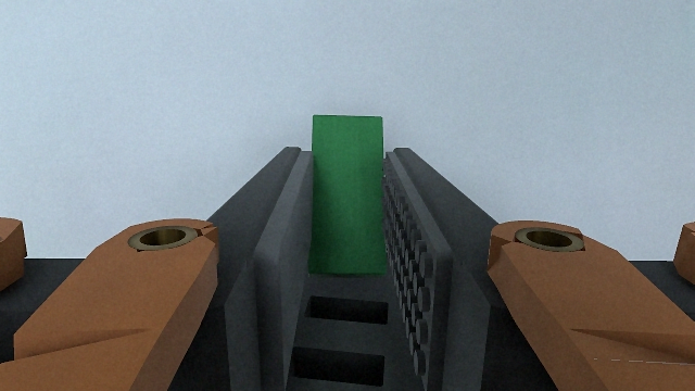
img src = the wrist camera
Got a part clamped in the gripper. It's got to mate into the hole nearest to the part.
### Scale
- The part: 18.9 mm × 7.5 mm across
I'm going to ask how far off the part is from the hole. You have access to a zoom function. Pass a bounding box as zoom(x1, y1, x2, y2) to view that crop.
zoom(240, 110, 520, 390)
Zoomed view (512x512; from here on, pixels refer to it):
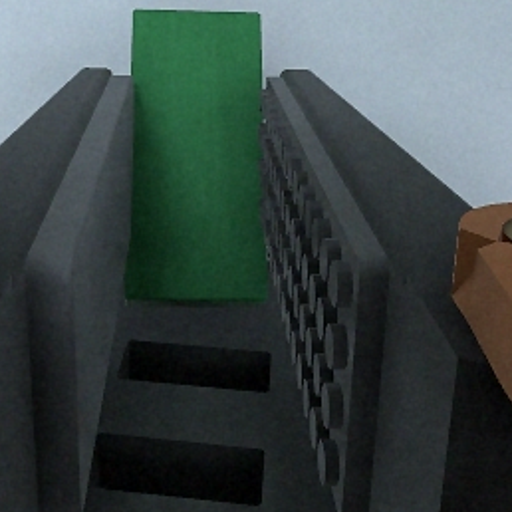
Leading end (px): [195, 304]
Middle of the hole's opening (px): [195, 365]
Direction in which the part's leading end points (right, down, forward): [0.00, 0.95, -0.30]
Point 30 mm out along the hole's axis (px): [198, 156]
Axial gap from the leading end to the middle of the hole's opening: 5 mm
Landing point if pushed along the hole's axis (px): [194, 337]
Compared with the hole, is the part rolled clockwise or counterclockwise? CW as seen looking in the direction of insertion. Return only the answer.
Counterclockwise
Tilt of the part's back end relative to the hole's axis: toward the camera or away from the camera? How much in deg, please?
Away, 42°
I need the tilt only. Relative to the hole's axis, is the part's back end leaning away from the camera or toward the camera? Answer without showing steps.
Away
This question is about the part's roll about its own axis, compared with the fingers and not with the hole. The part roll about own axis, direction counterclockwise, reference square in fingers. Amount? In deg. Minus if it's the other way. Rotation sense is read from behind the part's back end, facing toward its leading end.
2
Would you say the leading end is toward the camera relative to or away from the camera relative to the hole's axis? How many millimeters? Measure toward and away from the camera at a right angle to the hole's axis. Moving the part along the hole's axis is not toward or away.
Away, 6 mm
